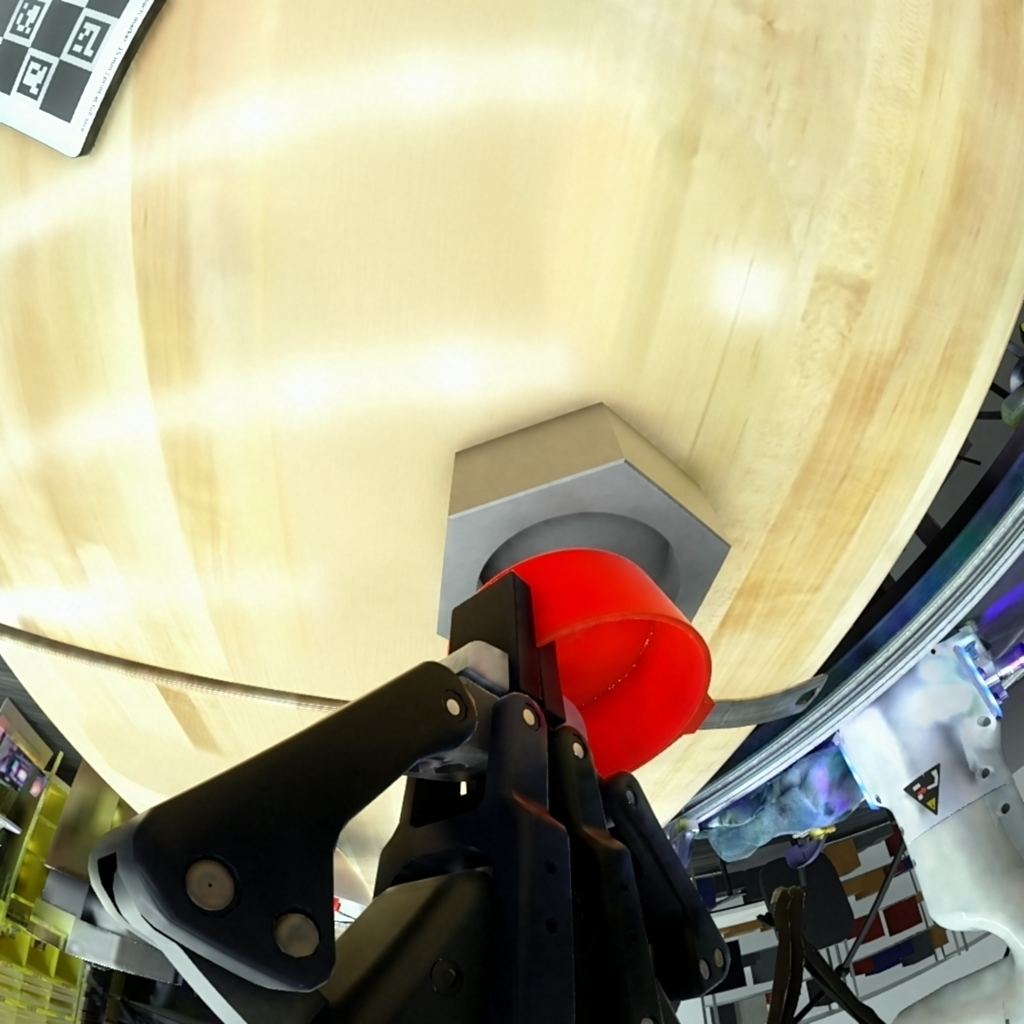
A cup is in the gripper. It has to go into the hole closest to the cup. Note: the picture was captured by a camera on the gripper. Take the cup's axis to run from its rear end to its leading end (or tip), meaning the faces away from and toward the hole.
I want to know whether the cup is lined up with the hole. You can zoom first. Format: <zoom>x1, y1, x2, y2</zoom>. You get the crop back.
<zoom>340, 440, 830, 930</zoom>
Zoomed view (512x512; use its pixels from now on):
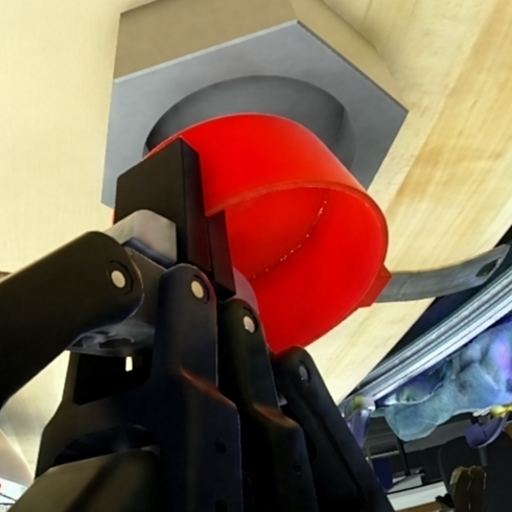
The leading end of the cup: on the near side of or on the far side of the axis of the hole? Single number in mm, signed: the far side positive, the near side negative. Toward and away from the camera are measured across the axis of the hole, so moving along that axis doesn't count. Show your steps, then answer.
Leading end at (225, 209), hole at (251, 162)
Gap along the axis ≈ 20.6 mm
Pushed straight in, it lands at (220, 161)
Its miss has a component of 5.7 px to the near side
Scale that way ≈ 2.08 px/mm
Offset = 5.7 / 2.08 = 2.7 mm
Answer: -2.7
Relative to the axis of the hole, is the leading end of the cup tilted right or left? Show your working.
Leading end at (225, 209)
30 mm back along its center line: (259, 279)
If it were straight, that would be at (234, 293)
The difference has a component of 26.3 px right
At about 3.76 px/mm, that's 26.3 / 3.76 = 7.0 mm
Its rear end leans asin(7.0 / 30) = 13° that way, so its leading end points left
Answer: left
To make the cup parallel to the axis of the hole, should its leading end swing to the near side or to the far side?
near side
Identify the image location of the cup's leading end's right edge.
(328, 175)
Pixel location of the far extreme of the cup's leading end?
(240, 279)
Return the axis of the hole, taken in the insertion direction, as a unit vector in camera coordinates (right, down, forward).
[-0.03, -0.60, 0.80]
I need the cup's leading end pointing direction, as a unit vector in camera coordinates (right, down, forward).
[-0.24, -0.44, 0.86]
